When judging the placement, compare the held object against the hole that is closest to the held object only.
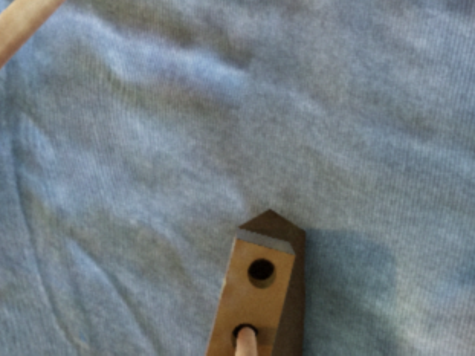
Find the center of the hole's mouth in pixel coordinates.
(245, 338)

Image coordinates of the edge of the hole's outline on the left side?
(230, 338)

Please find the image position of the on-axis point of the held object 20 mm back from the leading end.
(246, 346)

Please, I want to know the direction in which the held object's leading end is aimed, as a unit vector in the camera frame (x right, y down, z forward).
[0.03, 0.24, 0.97]

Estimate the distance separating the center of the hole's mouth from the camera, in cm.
30.6 cm

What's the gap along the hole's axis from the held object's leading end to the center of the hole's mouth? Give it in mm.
Unclear when looking along the axis: roughly 0 to 13 mm. A look from the side would settle it.

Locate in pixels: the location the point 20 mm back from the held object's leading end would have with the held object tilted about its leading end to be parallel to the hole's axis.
(247, 350)

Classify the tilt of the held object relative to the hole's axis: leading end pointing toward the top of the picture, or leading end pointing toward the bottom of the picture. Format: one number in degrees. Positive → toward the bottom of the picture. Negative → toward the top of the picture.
3

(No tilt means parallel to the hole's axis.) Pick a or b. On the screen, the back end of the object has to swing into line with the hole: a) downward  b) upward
a

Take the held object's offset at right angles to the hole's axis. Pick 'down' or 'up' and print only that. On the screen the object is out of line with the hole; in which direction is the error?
up

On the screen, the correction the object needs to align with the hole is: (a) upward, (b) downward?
(b) downward

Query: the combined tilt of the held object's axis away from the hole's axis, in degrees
3
